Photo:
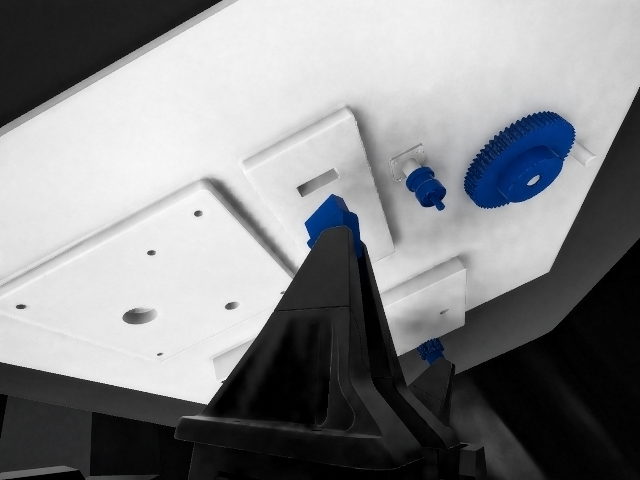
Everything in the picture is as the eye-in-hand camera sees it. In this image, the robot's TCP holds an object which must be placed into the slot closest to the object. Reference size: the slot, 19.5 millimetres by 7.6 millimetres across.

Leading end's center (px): [323, 210]
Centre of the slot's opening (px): [318, 182]
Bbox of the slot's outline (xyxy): [296, 167, 340, 197]
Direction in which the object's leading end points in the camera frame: [-0.32, -0.76, 0.56]
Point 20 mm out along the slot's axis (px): [334, 213]
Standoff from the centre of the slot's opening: 19.1 mm
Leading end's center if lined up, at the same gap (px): [333, 212]
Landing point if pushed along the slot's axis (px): [308, 180]
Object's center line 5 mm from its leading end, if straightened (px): [327, 219]

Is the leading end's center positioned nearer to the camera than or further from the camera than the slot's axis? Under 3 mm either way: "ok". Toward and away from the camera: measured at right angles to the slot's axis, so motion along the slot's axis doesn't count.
Nearer

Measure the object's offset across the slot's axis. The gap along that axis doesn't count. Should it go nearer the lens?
No

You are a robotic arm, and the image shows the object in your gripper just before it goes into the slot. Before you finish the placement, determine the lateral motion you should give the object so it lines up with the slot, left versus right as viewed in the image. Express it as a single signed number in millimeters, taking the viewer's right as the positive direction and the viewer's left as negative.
+3.5 mm

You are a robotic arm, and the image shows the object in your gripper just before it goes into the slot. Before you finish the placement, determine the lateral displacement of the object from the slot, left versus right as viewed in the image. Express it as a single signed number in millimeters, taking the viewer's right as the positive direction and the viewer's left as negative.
-3.5 mm

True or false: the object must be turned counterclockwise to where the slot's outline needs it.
False

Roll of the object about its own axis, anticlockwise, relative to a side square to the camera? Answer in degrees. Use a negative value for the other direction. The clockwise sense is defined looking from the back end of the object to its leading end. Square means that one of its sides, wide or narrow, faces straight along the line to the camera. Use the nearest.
33
